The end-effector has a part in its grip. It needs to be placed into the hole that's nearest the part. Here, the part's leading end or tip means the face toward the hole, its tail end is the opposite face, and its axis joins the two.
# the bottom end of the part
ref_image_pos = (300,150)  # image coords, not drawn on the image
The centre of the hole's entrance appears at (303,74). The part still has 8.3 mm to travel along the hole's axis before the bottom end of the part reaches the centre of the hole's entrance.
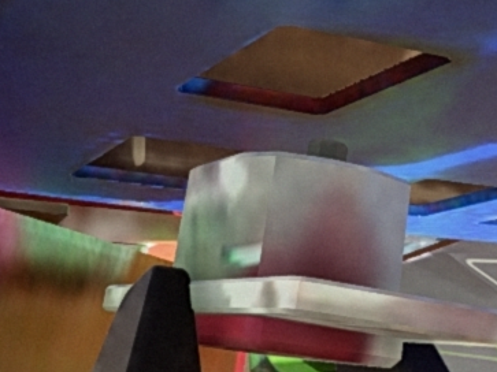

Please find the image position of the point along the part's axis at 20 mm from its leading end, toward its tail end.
(275,336)
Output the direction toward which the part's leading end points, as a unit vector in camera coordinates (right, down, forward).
[0.12, -0.93, 0.36]
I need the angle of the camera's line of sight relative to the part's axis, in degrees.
79 degrees
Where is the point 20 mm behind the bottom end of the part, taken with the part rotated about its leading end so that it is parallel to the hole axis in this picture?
(288,337)
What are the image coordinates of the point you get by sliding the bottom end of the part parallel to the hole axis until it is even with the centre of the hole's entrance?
(304,78)
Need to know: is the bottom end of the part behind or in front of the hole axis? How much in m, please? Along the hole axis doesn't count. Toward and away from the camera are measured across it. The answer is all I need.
behind, 0.0017 m
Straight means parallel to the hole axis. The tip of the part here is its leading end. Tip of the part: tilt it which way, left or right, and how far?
4° to the left
